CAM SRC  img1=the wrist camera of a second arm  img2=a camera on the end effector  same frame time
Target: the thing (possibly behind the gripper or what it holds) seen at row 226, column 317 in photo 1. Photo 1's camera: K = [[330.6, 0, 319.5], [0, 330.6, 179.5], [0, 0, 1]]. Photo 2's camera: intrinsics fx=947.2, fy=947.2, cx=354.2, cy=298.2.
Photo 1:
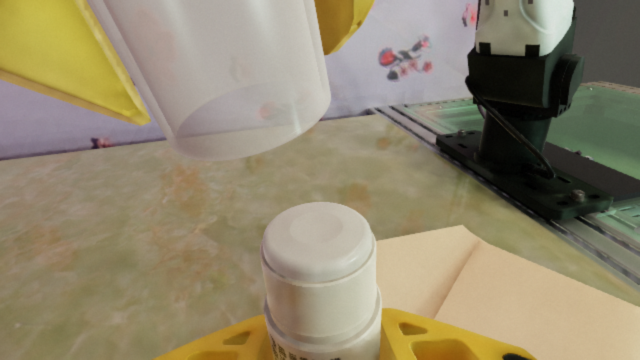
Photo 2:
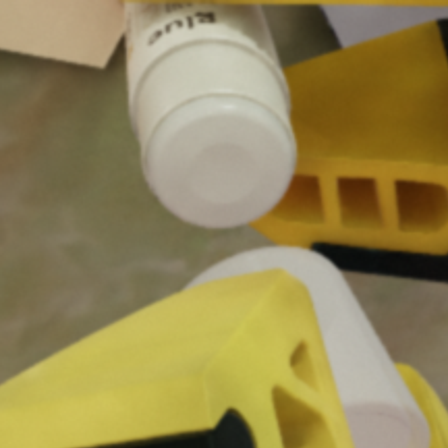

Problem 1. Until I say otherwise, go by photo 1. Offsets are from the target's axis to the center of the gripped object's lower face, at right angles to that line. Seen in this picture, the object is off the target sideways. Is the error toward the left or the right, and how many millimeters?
Toward the left, 9.1 mm
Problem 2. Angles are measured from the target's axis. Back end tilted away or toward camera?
toward
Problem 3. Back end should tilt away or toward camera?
away
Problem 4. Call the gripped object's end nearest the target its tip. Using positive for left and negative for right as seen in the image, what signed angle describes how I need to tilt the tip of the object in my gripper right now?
9.8°
